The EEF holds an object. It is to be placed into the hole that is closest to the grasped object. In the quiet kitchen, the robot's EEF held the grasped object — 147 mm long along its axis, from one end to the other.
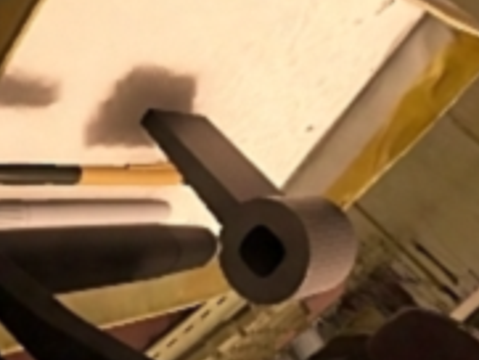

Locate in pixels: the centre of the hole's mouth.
(261, 251)
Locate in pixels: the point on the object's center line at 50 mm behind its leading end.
(101, 256)
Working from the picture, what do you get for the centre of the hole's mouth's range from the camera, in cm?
25.6 cm
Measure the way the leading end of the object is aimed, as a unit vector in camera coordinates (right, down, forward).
[0.59, 0.09, 0.80]
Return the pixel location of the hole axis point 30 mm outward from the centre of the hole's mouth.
(215, 258)
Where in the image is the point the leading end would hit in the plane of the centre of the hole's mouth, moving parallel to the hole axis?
(252, 239)
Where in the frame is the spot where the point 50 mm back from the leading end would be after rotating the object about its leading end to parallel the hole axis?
(102, 259)
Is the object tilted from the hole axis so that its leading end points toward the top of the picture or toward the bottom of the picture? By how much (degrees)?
down, 1°
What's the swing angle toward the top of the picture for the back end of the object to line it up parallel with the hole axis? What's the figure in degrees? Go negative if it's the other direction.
-1
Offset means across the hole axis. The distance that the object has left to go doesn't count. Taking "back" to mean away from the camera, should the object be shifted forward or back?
forward
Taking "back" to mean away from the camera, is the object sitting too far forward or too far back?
too far back
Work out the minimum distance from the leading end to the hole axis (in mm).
5.3 mm
